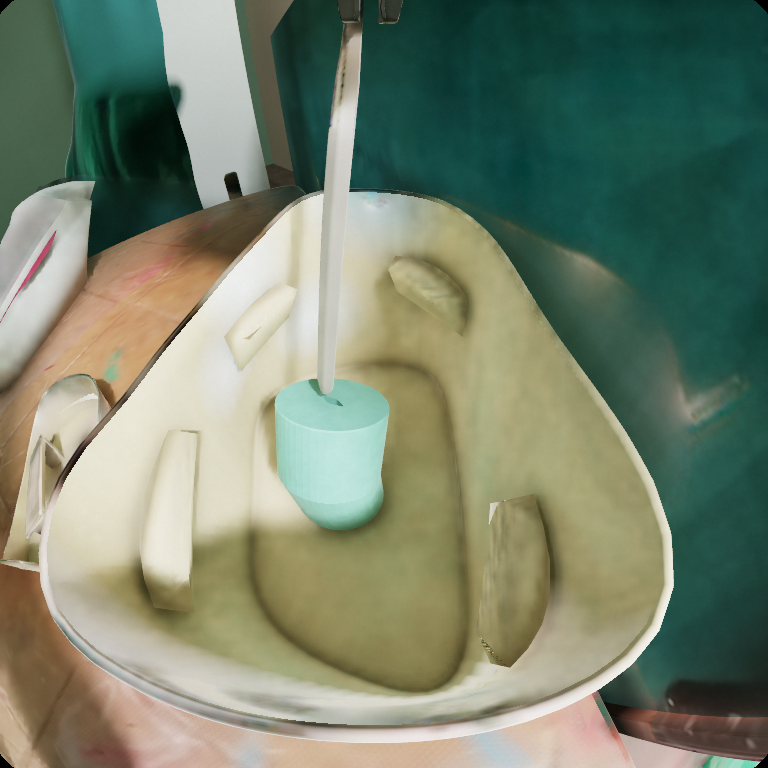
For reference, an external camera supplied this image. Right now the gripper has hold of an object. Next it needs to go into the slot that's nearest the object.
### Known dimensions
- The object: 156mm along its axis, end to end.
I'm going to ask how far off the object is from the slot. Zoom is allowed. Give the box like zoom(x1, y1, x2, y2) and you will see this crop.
zoom(240, 300, 380, 440)
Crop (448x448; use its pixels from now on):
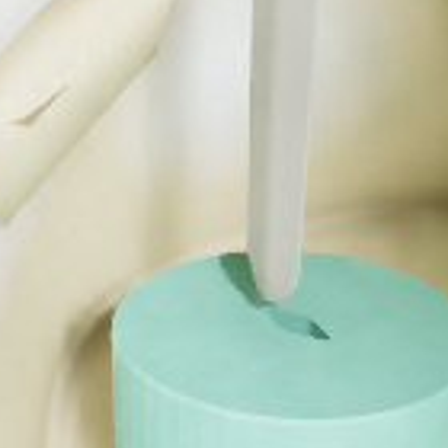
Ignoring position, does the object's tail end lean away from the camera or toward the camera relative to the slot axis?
Toward
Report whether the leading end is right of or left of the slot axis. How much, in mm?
Left, 3.2 mm
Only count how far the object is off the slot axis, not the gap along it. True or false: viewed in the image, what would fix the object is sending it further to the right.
True
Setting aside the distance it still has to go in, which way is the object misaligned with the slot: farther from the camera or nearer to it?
Nearer
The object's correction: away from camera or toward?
Away from the camera.
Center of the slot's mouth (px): (295, 323)
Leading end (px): (271, 297)
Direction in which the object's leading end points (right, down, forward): [-0.10, 0.84, 0.53]
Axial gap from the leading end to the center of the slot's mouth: 4.2 mm
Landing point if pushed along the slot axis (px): (270, 328)
